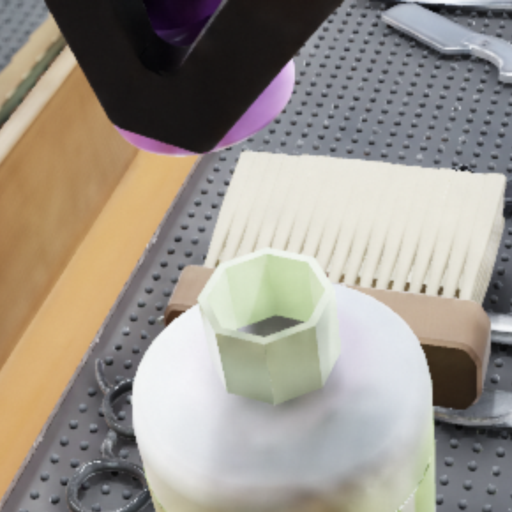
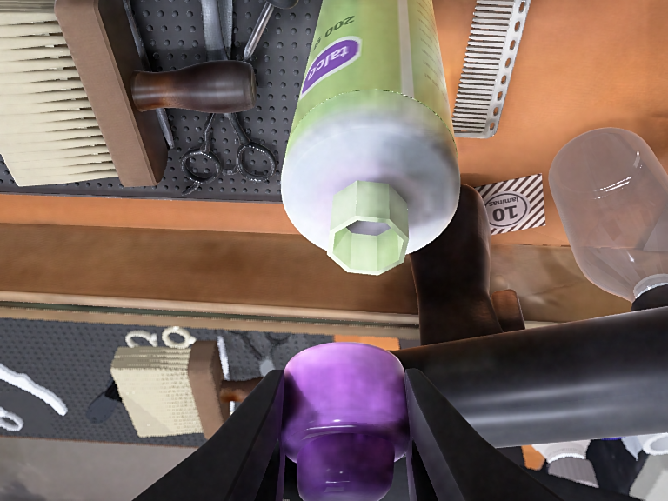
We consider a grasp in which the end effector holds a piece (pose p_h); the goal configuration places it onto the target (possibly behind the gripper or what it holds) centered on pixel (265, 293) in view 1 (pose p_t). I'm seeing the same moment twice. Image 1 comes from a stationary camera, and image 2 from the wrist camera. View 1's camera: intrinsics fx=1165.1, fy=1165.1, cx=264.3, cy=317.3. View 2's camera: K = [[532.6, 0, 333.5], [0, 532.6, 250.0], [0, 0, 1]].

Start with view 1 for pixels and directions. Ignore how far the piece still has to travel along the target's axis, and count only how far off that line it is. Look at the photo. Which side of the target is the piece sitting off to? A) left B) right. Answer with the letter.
A
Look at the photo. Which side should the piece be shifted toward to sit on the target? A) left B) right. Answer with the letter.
B
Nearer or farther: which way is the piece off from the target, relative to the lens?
Farther
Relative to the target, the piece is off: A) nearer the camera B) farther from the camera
B
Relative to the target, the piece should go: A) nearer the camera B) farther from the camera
A
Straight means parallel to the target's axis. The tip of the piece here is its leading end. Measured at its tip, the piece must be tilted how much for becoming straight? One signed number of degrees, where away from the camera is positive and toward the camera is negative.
-3°
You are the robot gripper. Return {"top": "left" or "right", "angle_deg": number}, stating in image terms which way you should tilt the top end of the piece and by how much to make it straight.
{"top": "right", "angle_deg": 6}
